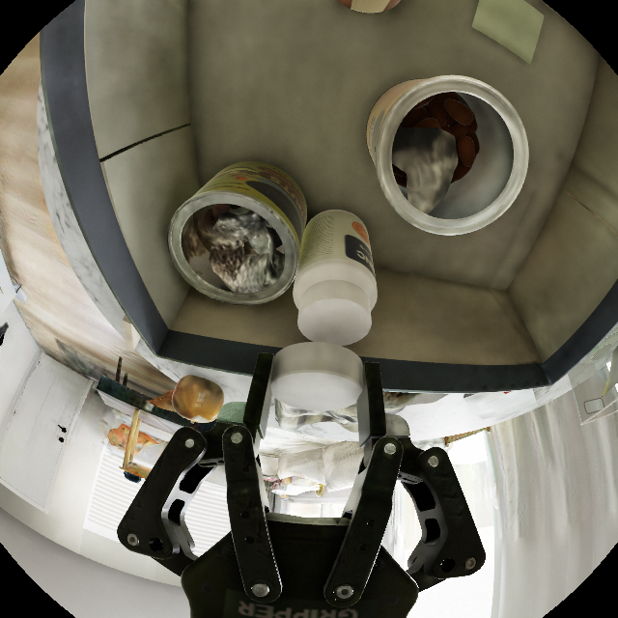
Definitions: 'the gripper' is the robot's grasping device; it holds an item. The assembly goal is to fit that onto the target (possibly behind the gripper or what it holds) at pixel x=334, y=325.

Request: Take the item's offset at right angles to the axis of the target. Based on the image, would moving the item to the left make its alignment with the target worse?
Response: Yes
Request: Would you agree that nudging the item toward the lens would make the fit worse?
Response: No
